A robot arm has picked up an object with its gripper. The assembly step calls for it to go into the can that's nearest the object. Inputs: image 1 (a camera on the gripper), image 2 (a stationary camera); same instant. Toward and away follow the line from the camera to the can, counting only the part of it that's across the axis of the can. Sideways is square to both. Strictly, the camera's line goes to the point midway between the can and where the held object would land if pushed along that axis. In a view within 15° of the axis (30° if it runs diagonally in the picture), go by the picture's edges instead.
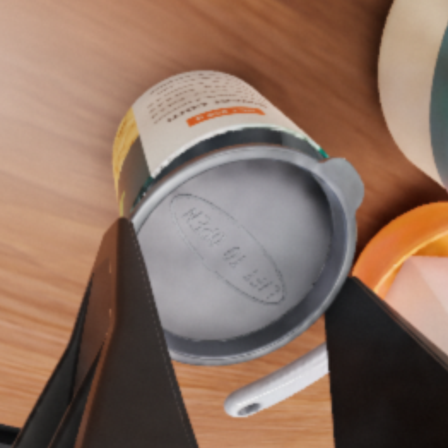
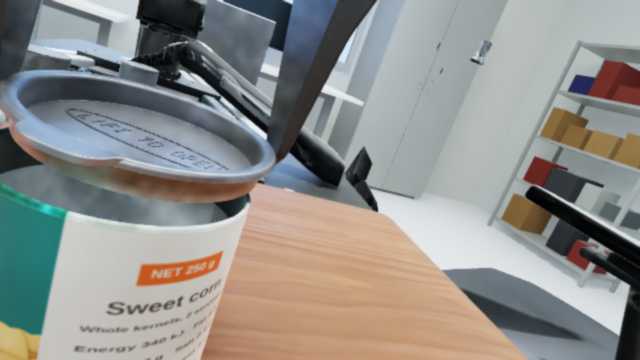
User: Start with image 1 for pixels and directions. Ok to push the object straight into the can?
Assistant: No. Swing the object's back end 2° to the left and 3° further from the camera, pivoting on its leading end. Move the object 4.2 mm to the right. Then slide it straight in.
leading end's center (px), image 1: (234, 254)
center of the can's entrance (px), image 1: (241, 235)
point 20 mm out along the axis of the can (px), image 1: (267, 280)
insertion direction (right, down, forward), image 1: [-0.36, -0.44, 0.82]
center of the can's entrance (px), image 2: (132, 167)
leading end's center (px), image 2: (148, 146)
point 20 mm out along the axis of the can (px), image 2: (149, 93)
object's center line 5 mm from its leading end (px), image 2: (153, 129)
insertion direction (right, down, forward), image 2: [-0.33, 0.91, 0.25]
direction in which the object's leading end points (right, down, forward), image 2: [-0.36, 0.88, 0.30]
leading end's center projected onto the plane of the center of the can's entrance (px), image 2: (144, 165)
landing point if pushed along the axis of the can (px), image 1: (228, 243)
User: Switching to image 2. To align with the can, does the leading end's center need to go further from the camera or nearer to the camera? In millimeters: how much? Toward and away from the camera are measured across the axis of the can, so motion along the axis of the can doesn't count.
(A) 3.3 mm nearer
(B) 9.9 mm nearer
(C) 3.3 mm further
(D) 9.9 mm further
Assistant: A
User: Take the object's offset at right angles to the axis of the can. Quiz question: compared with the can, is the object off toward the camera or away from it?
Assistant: Away from it
